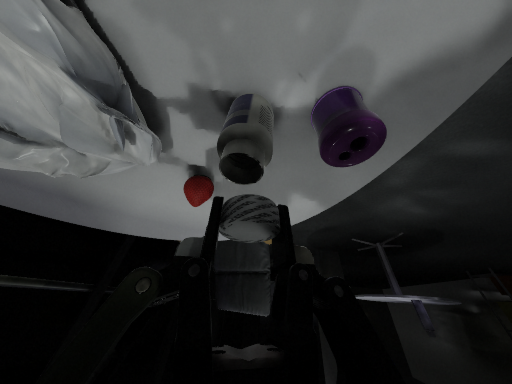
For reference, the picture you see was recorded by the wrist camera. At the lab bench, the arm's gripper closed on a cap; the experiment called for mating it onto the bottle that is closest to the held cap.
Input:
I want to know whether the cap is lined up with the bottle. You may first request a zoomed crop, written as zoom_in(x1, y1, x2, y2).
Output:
zoom_in(210, 130, 340, 260)
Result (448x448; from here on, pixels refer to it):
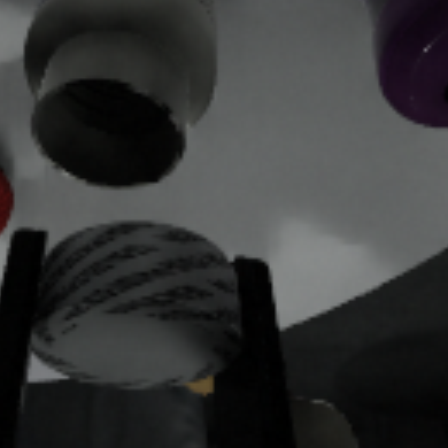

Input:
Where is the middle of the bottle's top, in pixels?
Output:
(107, 140)

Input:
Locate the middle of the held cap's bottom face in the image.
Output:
(138, 277)

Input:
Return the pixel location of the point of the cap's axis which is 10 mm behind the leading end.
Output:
(136, 321)

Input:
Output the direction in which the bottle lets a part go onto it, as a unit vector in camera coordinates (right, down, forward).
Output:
[0.08, -0.80, 0.59]

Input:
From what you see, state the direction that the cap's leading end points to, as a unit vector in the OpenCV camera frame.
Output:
[0.01, -0.78, 0.62]

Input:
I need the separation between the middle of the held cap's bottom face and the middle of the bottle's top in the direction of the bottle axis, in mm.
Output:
26.1 mm

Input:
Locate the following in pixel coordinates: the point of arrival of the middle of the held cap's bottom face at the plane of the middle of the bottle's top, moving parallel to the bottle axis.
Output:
(149, 180)

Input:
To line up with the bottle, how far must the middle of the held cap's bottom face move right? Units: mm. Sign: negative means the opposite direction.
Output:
-10.6

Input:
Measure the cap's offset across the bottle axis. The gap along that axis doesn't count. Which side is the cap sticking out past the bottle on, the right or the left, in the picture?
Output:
right

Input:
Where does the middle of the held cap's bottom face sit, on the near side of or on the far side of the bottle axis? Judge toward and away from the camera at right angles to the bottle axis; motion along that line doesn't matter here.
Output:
Far side

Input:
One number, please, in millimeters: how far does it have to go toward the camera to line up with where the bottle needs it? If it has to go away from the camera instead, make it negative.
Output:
+10.9 mm
